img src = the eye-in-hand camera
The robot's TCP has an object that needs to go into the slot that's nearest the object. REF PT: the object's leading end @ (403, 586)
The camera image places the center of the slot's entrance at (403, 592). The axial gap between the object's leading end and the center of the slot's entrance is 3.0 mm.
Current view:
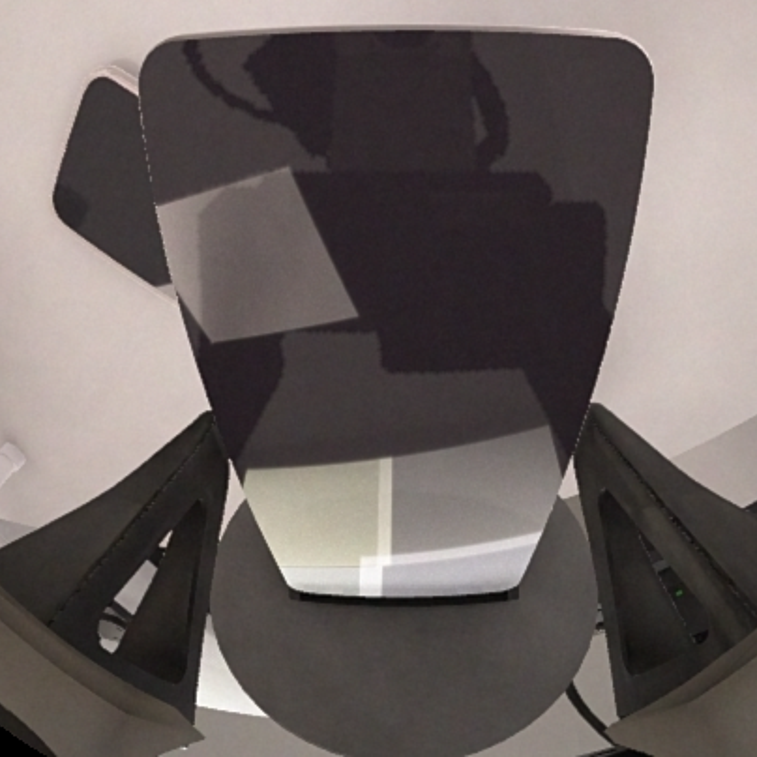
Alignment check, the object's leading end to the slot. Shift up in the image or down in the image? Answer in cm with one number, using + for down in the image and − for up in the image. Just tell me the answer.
+0.19
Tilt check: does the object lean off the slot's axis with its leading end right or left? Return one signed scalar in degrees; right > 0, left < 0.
+1
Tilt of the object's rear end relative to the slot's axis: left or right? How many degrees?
left, 1°
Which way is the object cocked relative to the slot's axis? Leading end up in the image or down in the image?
down
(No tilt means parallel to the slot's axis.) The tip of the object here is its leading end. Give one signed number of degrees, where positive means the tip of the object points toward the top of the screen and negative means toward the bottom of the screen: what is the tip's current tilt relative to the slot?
-16
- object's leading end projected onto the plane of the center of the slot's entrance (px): (403, 587)
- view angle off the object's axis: 21°
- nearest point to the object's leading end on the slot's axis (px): (403, 591)
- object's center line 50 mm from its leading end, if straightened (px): (403, 570)
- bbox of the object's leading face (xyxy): [298, 570, 509, 591]
